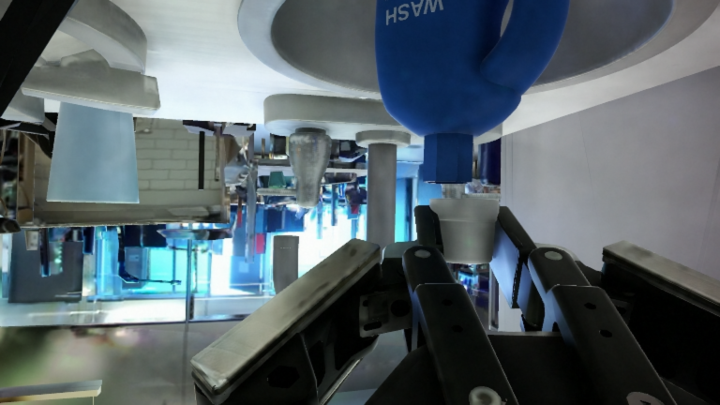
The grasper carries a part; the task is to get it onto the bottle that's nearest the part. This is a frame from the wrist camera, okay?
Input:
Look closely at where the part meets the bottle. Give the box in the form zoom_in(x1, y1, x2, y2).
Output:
zoom_in(410, 140, 560, 290)
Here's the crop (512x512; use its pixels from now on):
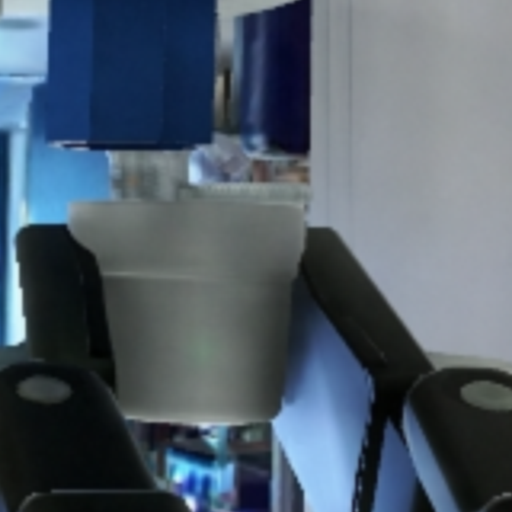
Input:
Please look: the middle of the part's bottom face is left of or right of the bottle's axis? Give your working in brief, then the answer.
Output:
Leading end at [184, 203], bottle at [129, 147]
Gap along the axis ≈ 6.8 mm
Pushed straight on, it lands at [185, 141]
Its miss has a component of 55.9 px right
Scale that way ≈ 9.02 px/mm
Offset = 55.9 / 9.02 = 6.2 mm
=> right
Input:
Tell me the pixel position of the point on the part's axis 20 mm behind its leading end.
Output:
[180, 385]
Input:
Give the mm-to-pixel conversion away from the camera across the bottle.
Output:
0.6
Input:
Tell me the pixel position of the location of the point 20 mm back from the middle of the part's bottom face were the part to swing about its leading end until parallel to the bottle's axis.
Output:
[181, 386]
